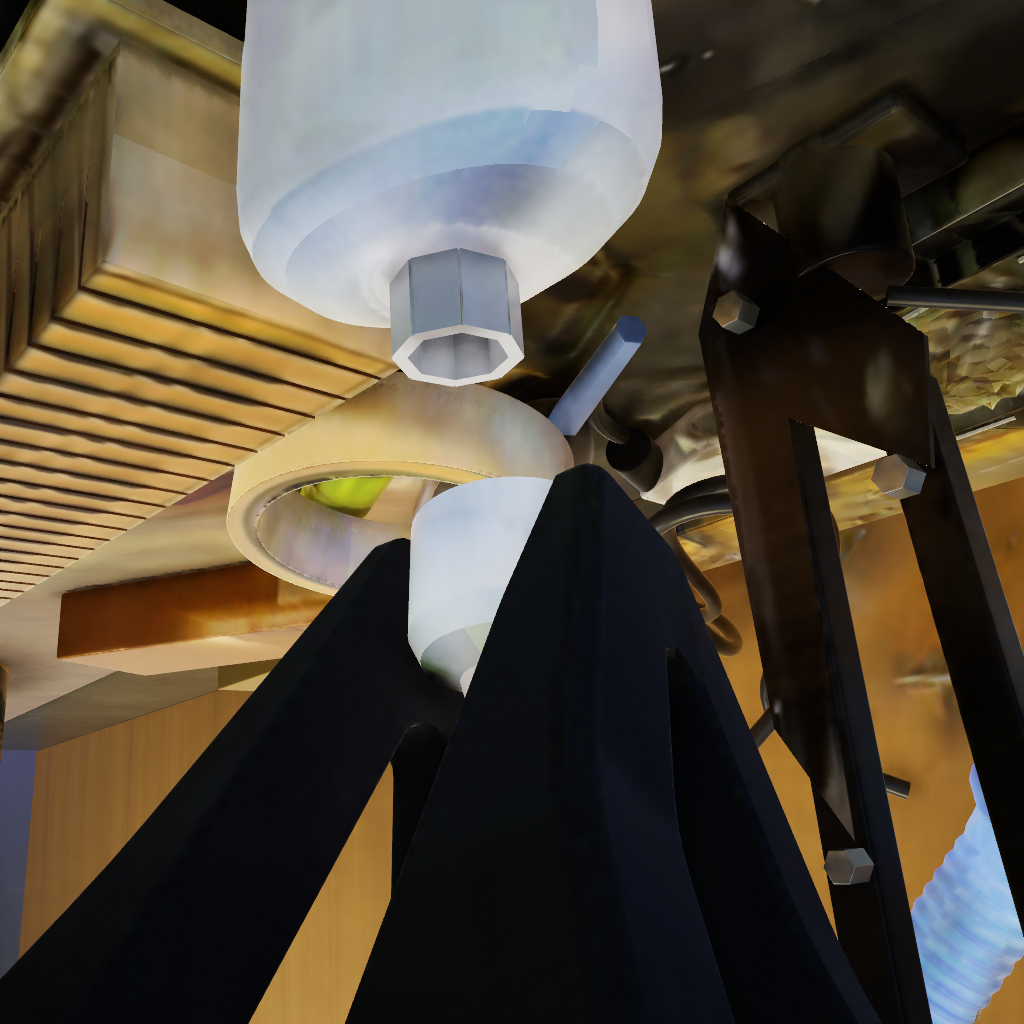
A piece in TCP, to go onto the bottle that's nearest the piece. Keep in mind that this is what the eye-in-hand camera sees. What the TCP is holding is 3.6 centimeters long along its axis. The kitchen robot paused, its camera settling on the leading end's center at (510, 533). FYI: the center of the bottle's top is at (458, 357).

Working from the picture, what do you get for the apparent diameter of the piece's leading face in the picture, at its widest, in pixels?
198 px
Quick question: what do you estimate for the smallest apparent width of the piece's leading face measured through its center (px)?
104 px
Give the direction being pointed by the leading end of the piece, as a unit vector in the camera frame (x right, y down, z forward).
[-0.03, -0.84, 0.54]
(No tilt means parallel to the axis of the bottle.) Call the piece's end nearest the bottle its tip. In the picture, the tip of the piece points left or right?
right
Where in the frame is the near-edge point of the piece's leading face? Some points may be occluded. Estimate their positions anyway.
(510, 476)
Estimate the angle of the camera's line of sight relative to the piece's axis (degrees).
59°
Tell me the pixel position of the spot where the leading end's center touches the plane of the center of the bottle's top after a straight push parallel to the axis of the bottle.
(497, 327)
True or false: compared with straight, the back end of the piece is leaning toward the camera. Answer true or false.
true
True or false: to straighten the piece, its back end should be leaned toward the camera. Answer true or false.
false
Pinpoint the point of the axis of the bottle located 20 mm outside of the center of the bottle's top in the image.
(468, 563)
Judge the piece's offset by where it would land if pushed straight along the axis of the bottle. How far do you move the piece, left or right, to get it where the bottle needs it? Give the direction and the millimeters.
3.7 mm left
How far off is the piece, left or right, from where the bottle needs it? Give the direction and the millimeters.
3.7 mm right
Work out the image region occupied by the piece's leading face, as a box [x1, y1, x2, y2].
[411, 476, 610, 580]
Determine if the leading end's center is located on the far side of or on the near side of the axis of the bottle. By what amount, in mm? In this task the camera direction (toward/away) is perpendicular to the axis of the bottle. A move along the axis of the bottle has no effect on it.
Near side, 5.3 mm
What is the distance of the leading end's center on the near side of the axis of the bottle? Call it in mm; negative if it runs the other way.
5.3
